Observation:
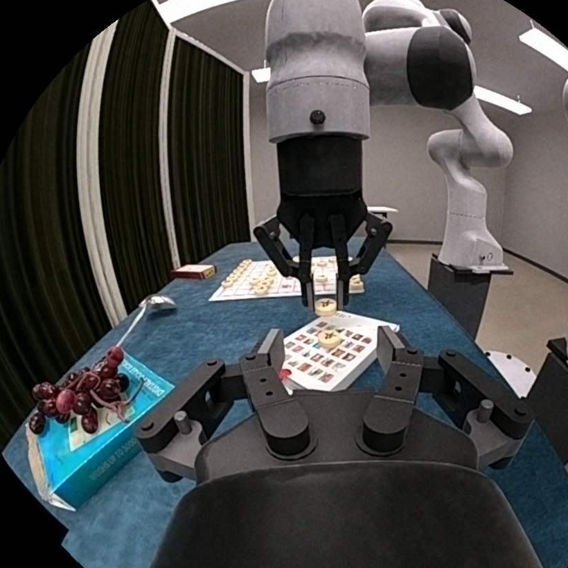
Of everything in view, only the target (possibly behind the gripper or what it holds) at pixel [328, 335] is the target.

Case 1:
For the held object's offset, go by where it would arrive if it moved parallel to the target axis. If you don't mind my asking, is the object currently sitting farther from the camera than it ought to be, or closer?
farther
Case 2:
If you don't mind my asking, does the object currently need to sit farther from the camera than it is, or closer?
closer
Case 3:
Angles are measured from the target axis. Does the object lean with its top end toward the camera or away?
toward
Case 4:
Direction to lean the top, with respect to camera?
Away from the camera.
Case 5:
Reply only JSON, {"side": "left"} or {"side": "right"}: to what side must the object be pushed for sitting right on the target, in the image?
{"side": "right"}
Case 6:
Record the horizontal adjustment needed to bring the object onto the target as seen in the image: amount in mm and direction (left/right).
3 mm right
